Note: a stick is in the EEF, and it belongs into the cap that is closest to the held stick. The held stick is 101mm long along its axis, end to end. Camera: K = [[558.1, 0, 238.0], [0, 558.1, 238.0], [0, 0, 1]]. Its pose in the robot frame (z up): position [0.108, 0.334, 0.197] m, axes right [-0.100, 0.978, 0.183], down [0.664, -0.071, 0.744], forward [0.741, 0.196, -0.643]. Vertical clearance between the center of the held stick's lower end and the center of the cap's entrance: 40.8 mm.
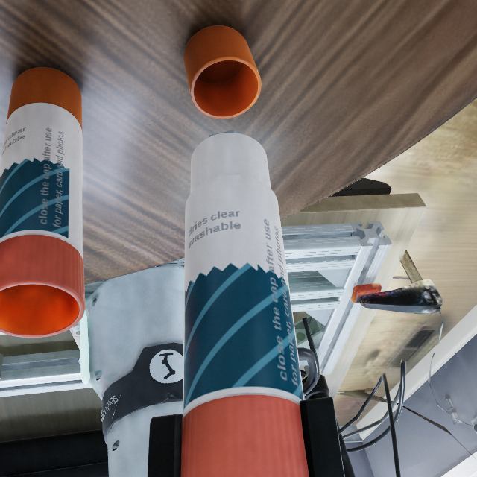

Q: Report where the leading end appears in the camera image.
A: (228, 154)
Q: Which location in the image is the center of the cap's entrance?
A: (226, 89)
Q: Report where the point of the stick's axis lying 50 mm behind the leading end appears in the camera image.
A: (236, 286)
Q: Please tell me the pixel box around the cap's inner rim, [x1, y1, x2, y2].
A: [193, 60, 258, 116]
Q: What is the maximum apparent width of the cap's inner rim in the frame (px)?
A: 65 px
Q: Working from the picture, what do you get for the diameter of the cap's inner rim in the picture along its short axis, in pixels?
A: 55 px
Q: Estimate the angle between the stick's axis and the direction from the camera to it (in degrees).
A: 41°
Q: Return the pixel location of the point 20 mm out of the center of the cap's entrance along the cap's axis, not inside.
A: (236, 123)
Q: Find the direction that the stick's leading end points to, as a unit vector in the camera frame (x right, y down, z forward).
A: [-0.05, -0.76, 0.64]
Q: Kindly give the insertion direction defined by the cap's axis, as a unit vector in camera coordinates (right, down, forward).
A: [-0.18, -0.74, 0.64]
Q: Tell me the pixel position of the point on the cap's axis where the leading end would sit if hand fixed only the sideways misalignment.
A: (247, 163)
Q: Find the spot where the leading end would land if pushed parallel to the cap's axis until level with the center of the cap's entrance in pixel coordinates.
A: (208, 80)
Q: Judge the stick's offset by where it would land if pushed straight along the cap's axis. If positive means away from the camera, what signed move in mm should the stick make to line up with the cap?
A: +5.9 mm
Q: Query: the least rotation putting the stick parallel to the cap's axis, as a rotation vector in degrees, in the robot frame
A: [-8, -1, 0]
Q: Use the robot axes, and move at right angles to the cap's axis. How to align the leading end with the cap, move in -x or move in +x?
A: +x
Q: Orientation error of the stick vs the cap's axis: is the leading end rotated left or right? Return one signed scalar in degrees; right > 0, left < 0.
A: +8
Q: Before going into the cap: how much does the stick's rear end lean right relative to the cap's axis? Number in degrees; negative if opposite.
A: -8
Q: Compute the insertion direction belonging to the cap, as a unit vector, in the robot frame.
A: [0.00, 0.00, -1.00]
